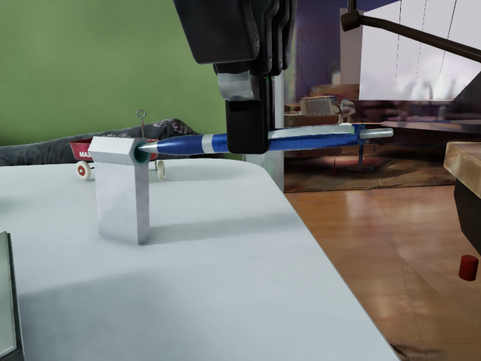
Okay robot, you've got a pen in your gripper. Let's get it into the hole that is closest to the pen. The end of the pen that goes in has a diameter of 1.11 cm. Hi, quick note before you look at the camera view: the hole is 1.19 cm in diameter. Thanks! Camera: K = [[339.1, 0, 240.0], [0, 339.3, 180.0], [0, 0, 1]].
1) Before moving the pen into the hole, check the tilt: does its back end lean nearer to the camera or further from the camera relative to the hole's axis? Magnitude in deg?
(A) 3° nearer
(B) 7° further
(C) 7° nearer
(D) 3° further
B

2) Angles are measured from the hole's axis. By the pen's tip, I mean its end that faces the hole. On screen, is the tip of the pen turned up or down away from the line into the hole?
down

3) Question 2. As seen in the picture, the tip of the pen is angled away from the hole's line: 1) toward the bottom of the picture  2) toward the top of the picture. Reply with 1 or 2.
1

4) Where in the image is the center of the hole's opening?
[141, 153]

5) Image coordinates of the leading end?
[139, 148]

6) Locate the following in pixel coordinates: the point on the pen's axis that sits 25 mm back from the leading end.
[175, 146]

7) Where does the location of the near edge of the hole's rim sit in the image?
[134, 152]

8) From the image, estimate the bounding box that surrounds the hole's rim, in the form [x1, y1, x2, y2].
[134, 143, 148, 162]

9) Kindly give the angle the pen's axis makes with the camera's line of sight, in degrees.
53

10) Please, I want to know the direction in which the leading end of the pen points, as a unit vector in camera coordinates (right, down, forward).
[-0.94, 0.02, 0.35]

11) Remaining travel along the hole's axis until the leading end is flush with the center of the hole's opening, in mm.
0.5 mm

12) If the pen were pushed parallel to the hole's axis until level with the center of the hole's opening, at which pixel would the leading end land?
[138, 148]
